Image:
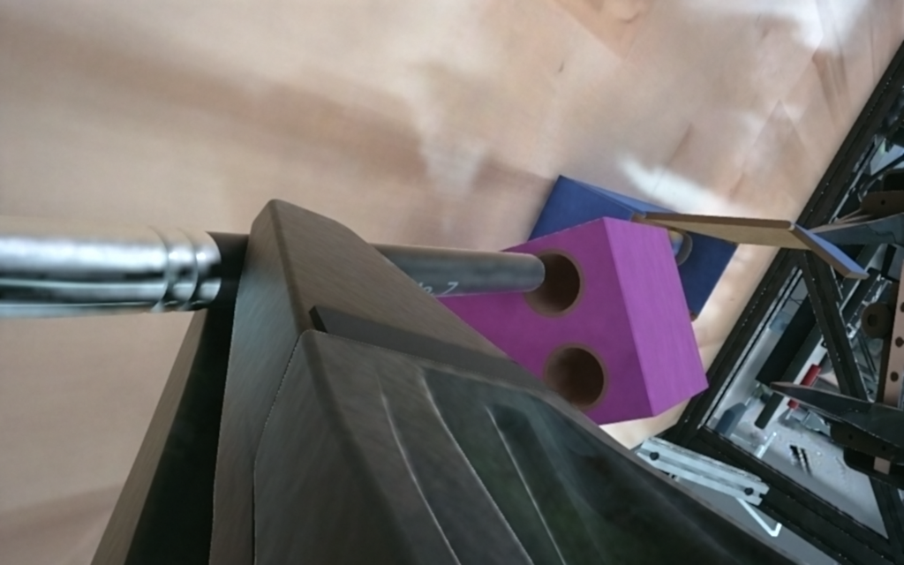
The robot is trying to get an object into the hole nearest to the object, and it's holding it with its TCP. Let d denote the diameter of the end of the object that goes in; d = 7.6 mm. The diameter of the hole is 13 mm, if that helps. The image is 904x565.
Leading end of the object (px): (531, 272)
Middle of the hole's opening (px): (552, 283)
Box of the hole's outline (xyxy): [525, 253, 579, 312]
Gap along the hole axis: 17.4 mm
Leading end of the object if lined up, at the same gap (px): (515, 283)
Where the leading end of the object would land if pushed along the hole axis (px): (566, 273)

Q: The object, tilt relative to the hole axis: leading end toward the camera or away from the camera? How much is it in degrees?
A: Away, 1.7°

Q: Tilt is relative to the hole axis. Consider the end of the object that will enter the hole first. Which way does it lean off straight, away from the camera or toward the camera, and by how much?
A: Away from the camera, 1.7°

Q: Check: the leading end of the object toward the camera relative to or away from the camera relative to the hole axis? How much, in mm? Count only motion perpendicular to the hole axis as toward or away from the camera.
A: Toward, 3.5 mm

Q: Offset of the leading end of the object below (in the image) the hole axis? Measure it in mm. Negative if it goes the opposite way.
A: -2.2

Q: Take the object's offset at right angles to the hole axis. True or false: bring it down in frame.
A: True
